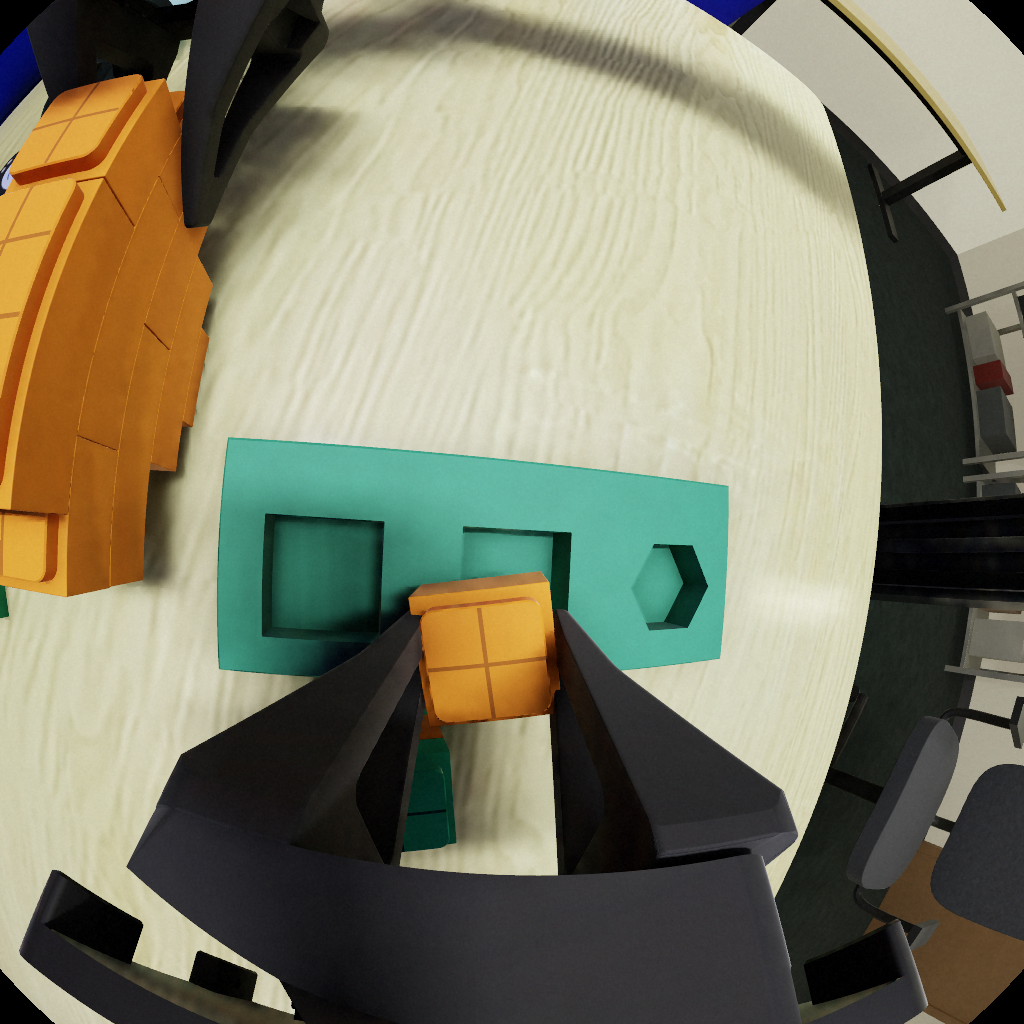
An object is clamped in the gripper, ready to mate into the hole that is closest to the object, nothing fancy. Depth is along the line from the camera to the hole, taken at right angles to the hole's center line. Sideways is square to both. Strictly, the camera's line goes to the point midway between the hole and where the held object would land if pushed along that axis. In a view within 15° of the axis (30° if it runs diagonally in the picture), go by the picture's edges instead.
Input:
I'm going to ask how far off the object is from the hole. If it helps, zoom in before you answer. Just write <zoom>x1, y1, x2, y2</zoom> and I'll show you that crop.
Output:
<zoom>320, 450, 640, 770</zoom>
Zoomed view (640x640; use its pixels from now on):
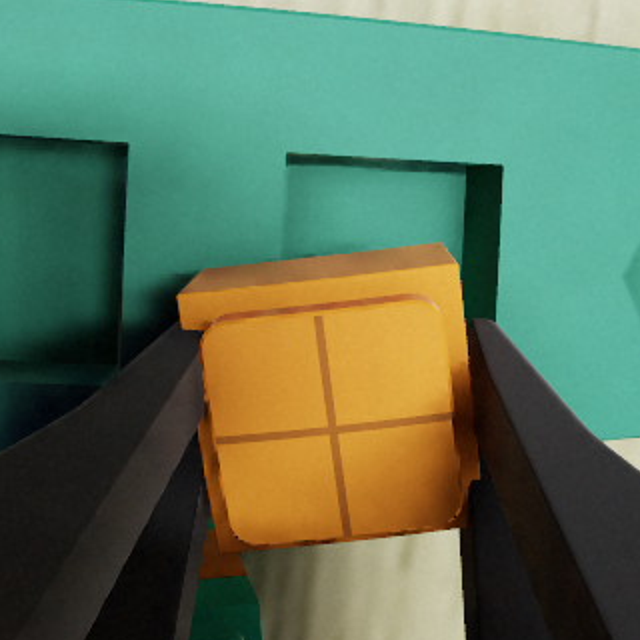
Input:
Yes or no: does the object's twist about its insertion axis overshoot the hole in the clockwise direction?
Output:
No
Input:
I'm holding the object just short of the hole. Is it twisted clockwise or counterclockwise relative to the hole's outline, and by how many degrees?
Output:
Counterclockwise, 9.9 degrees.
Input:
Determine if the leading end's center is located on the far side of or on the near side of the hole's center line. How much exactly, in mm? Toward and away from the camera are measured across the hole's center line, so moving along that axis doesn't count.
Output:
near side, 3.1 mm
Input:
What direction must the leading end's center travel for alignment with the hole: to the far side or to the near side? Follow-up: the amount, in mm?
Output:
far side, 3.1 mm
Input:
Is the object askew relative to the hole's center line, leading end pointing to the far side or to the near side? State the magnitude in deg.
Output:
far side, 12.3°
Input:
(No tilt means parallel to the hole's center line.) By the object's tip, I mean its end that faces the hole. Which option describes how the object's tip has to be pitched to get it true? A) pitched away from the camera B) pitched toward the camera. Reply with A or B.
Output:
B
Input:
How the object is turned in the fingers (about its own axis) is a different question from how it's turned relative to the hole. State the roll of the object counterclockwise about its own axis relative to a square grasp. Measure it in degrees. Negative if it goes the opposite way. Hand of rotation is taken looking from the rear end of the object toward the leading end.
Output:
9.9
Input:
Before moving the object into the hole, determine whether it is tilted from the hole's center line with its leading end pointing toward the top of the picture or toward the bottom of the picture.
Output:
up
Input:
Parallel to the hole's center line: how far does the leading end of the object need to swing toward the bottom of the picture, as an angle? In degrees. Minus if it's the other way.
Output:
10.0
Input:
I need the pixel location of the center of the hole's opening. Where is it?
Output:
(393, 274)
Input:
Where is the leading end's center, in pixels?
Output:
(336, 373)
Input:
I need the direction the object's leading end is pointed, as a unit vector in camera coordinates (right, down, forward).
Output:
[-0.03, 0.00, 1.00]
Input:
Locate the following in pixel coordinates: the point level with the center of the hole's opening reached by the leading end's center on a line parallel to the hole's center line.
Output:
(322, 362)
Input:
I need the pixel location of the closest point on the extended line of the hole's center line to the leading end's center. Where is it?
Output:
(410, 280)
